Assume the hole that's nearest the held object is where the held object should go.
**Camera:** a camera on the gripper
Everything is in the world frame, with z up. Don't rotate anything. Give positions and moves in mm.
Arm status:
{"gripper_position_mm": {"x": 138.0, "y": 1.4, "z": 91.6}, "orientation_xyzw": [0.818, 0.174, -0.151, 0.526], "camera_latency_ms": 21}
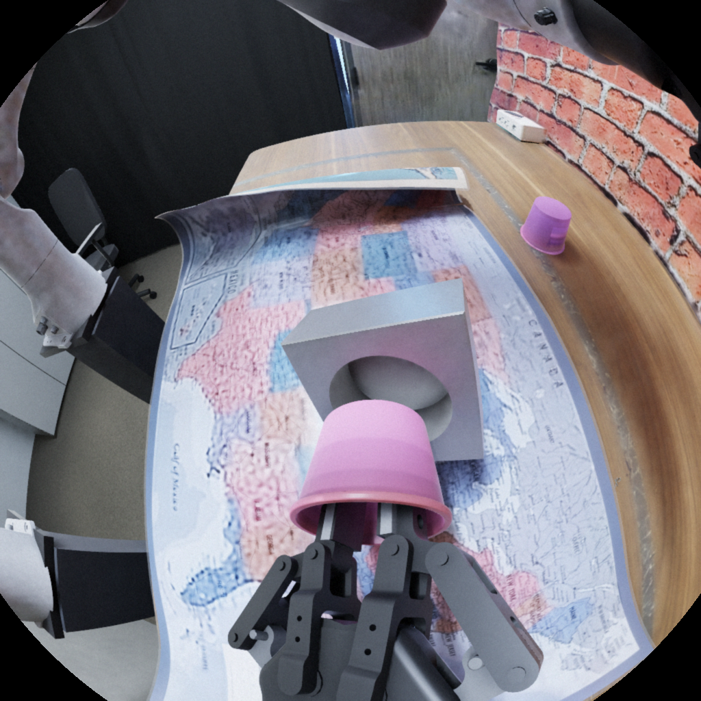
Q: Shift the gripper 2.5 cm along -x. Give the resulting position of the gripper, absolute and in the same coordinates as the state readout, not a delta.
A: {"x": 113.0, "y": 1.4, "z": 91.6}
